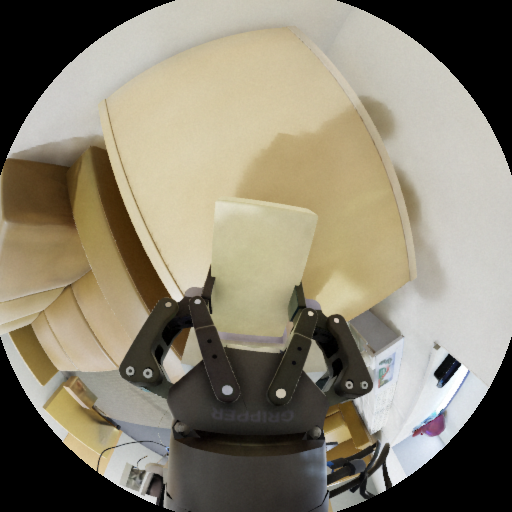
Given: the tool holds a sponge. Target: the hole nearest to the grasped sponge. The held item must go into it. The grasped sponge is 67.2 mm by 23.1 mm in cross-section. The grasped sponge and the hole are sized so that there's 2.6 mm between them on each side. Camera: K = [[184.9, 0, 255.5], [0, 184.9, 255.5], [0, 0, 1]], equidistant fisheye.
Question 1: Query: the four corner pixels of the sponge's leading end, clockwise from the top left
(214, 314), (279, 321), (282, 337), (210, 331)
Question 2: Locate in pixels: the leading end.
(246, 326)
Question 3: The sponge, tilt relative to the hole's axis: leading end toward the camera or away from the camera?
toward
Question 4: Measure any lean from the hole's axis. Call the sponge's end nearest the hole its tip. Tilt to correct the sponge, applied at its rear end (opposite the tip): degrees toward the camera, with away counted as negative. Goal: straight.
6°
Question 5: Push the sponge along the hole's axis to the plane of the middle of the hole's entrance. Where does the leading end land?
(246, 329)
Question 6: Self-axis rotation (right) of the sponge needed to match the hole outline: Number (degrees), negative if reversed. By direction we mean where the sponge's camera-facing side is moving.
0
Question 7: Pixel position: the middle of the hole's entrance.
(250, 330)
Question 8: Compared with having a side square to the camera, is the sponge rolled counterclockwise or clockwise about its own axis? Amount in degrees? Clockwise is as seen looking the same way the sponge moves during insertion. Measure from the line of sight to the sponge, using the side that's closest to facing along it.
6° counterclockwise
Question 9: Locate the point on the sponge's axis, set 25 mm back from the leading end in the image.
(250, 307)
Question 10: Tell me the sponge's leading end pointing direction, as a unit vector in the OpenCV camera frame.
[-0.14, 0.90, 0.41]
